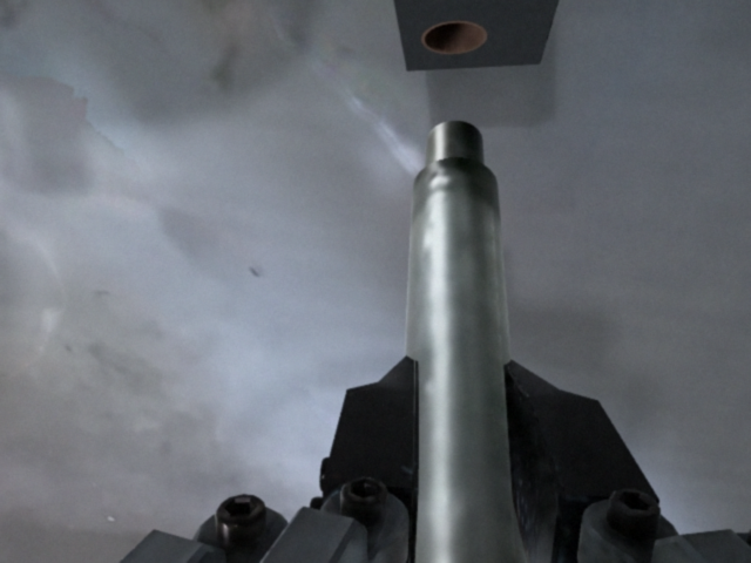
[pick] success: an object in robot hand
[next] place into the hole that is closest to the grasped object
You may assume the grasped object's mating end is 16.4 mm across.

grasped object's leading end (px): (454, 143)
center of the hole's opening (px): (454, 38)
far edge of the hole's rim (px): (454, 52)
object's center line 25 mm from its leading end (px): (455, 205)
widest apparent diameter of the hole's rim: 59 px
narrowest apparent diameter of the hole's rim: 29 px
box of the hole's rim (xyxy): [424, 22, 483, 52]
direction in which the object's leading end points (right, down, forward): [0.07, -0.80, 0.60]
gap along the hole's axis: 32.8 mm
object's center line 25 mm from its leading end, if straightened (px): (454, 228)
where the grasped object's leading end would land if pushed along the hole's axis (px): (453, 35)
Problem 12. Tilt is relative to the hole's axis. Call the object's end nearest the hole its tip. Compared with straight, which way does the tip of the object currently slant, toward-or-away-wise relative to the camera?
Away from the camera
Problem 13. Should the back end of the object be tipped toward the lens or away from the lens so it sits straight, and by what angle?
Away from the lens, 31°
